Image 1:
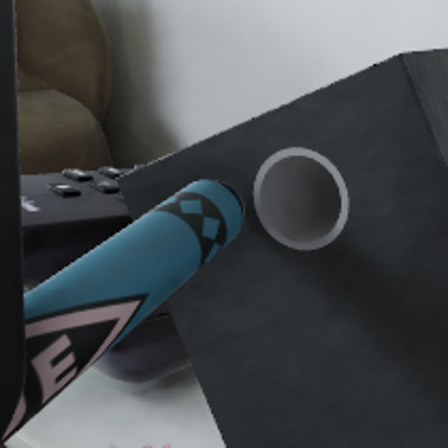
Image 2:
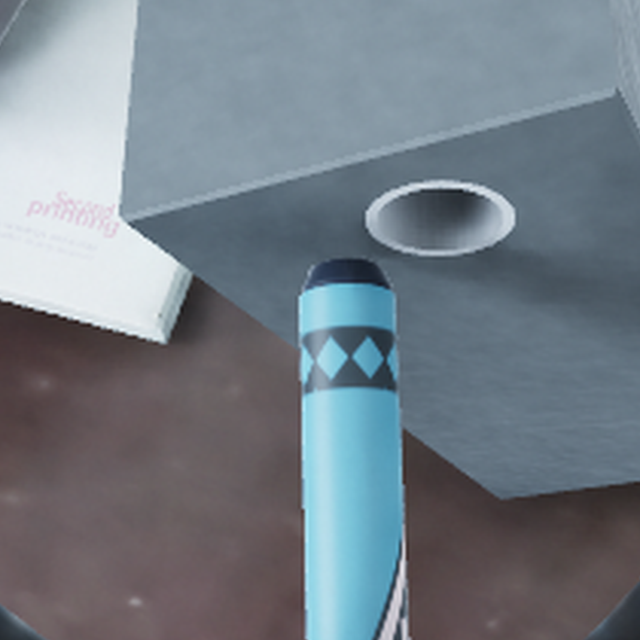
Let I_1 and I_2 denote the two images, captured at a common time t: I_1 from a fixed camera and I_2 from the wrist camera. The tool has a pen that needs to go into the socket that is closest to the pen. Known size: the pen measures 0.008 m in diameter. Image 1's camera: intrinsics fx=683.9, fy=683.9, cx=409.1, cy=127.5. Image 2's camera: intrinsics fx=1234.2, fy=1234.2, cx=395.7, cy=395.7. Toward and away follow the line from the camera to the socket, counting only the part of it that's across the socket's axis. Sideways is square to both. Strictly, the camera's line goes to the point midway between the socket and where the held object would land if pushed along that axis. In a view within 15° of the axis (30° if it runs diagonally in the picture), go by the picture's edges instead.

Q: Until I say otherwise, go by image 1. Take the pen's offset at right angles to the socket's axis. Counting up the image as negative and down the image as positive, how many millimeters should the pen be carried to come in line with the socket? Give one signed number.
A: +3.6 mm

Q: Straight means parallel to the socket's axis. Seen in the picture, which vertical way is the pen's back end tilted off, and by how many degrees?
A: Down, 9.3°

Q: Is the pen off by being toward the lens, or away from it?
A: Away from the lens, 7.1 mm.

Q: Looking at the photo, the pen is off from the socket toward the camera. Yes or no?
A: No

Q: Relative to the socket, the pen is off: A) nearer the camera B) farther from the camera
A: B
